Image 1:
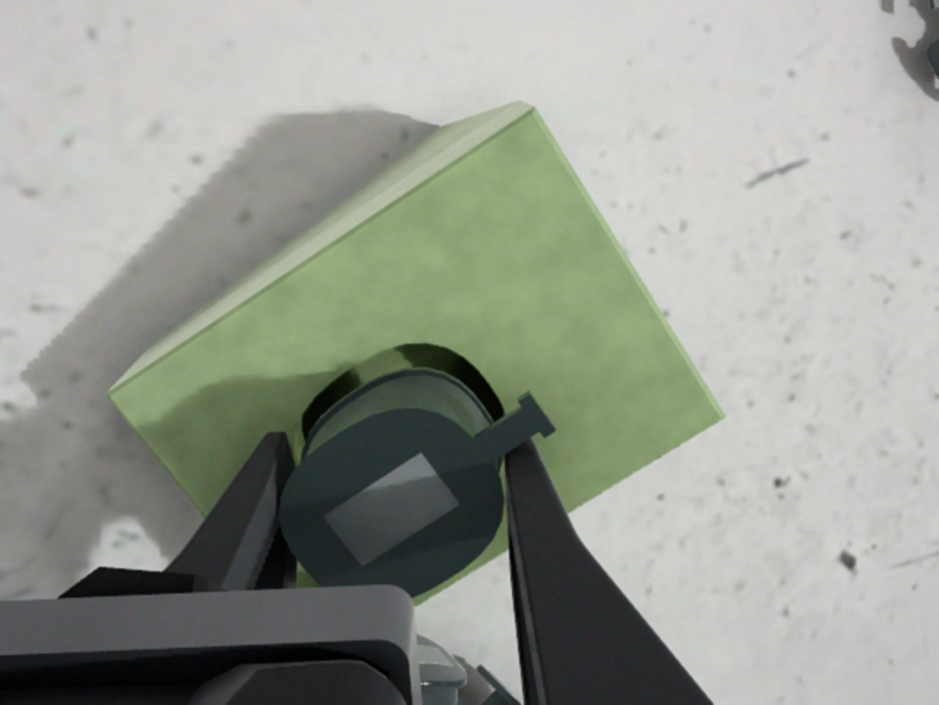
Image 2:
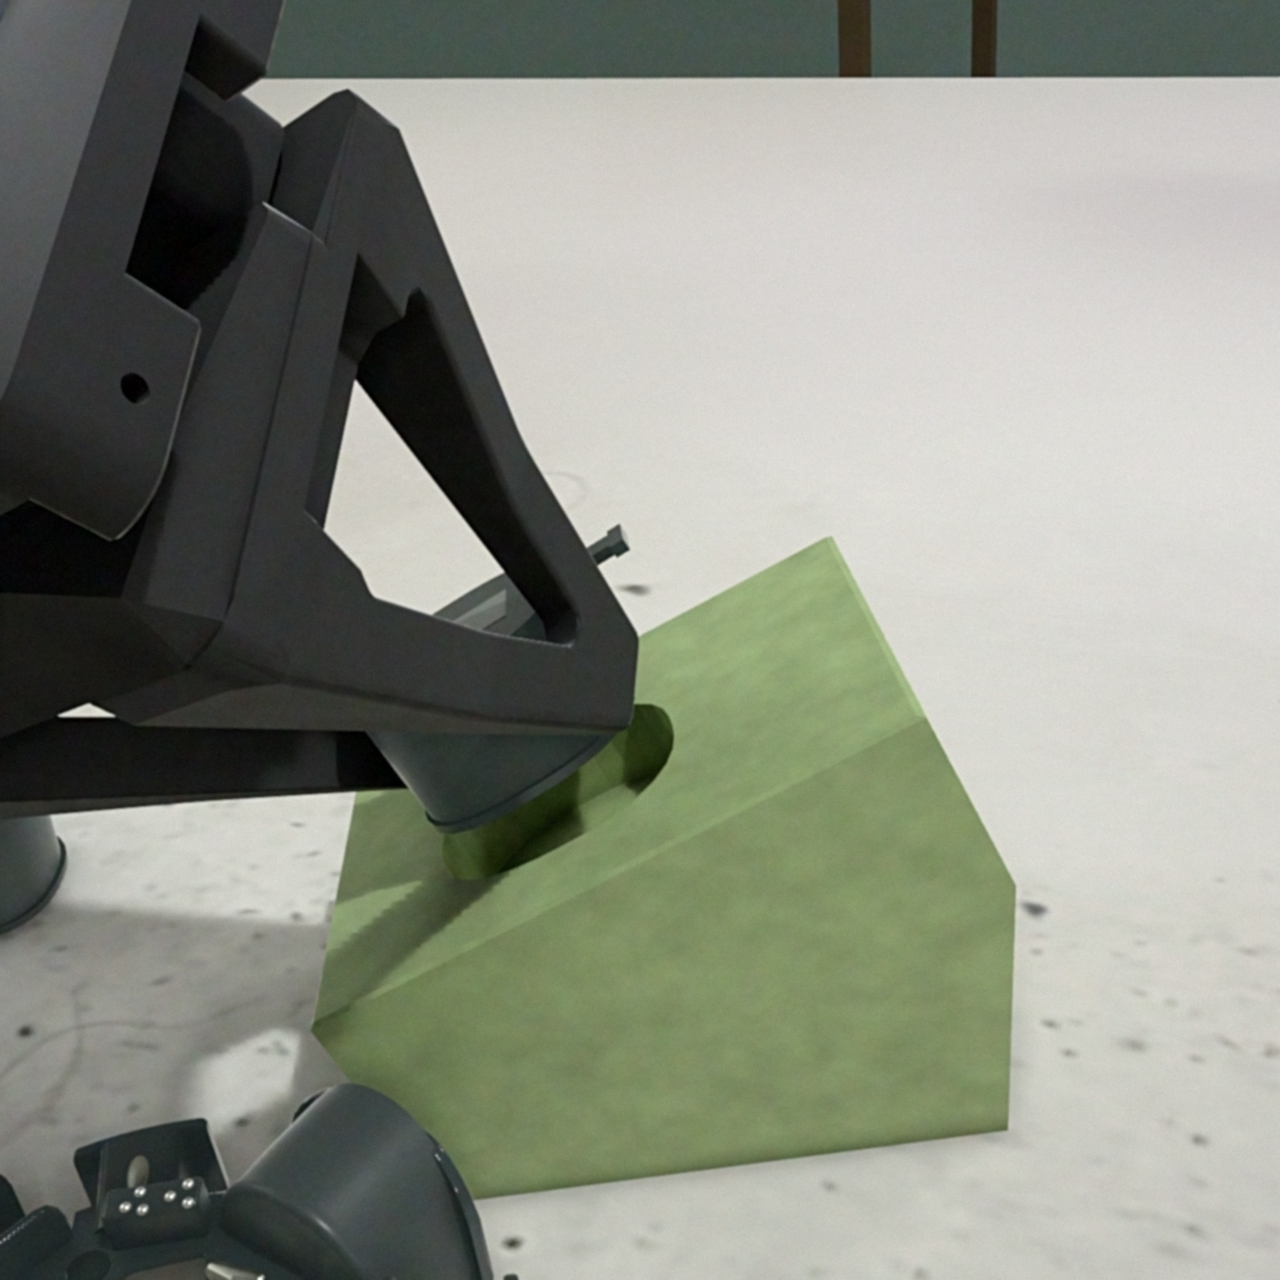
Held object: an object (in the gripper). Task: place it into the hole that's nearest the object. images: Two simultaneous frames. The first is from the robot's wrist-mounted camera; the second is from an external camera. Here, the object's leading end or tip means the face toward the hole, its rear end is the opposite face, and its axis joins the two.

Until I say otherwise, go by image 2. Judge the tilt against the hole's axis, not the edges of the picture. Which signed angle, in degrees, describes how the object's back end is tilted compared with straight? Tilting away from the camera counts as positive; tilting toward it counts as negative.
+2°
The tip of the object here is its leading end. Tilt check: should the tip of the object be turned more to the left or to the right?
left
